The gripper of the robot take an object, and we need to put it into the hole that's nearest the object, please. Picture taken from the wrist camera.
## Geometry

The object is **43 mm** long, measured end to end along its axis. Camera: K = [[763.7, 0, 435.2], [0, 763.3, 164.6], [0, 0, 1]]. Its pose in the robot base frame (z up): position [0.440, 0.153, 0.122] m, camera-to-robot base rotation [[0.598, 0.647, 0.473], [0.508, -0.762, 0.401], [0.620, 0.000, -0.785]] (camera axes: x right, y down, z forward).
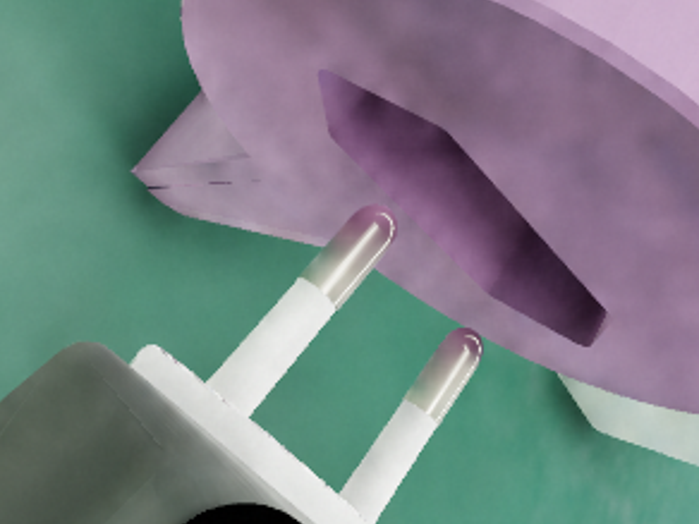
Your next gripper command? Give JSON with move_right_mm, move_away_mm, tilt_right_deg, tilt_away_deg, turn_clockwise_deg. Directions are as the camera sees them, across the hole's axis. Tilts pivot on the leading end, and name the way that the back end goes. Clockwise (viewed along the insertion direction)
{"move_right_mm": 0.4, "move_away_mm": -8.5, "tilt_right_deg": 5, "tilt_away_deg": 1, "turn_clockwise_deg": 0}
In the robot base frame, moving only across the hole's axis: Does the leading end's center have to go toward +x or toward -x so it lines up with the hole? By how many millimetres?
-x, 5 mm
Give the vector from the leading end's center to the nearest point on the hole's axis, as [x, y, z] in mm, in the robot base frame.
[-4.7, 0.0, 7.2]
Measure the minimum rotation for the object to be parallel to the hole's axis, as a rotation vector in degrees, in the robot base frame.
[-2, 0, 5]
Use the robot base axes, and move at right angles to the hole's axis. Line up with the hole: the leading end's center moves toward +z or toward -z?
+z
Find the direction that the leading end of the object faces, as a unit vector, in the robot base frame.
[0.08, 1.00, 0.03]
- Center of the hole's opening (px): x=470, y=227
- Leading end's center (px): x=434, y=275
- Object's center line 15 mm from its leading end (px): x=327, y=419
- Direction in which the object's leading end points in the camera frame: [0.57, -0.71, 0.42]
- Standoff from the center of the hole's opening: 2 mm
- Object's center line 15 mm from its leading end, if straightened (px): x=339, y=429
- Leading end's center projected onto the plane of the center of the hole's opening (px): x=448, y=253
